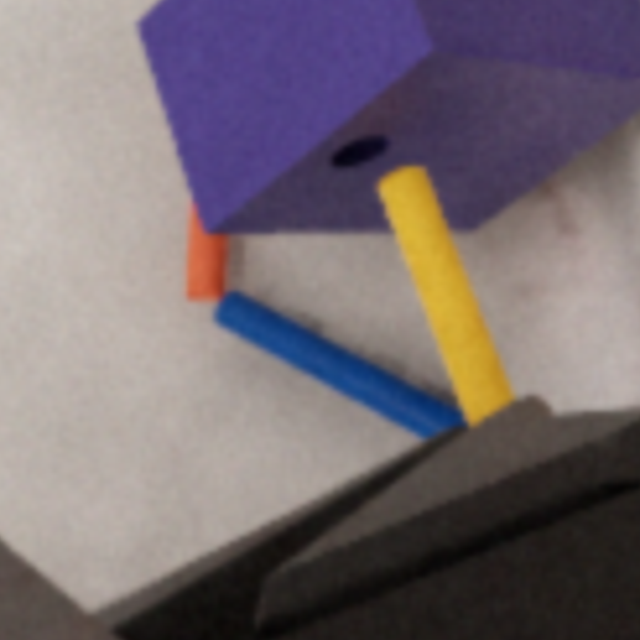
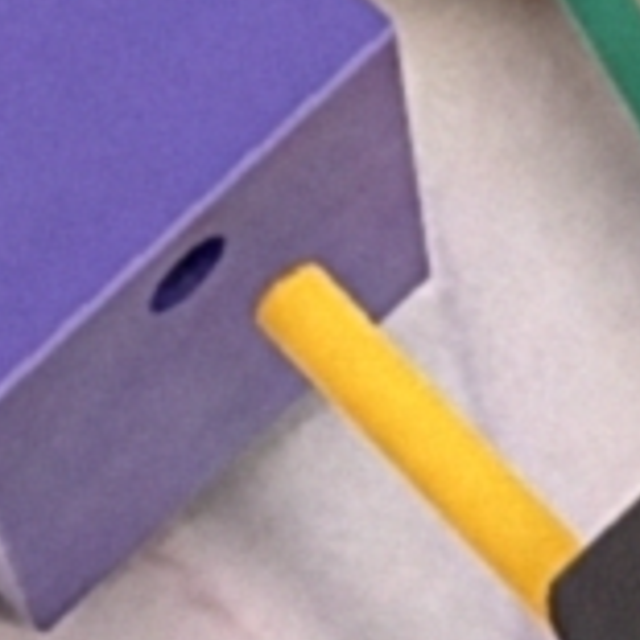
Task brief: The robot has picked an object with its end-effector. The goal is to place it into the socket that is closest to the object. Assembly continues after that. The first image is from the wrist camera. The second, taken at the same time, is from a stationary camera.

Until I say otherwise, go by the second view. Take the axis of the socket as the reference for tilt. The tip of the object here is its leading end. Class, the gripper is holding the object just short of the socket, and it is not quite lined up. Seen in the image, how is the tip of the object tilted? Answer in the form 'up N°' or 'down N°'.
up 3°

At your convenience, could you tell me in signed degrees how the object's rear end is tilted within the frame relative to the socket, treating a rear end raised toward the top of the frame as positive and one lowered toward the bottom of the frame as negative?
-3°

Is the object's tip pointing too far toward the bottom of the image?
No

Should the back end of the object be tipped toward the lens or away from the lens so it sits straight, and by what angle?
Toward the lens, 3°

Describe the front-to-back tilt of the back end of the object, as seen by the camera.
Leaning away from the camera

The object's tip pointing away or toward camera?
toward

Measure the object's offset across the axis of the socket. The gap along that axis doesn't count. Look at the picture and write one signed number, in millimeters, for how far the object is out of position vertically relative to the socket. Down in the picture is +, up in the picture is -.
-3.2 mm

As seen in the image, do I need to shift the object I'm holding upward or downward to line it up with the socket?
downward

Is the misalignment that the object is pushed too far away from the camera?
Yes
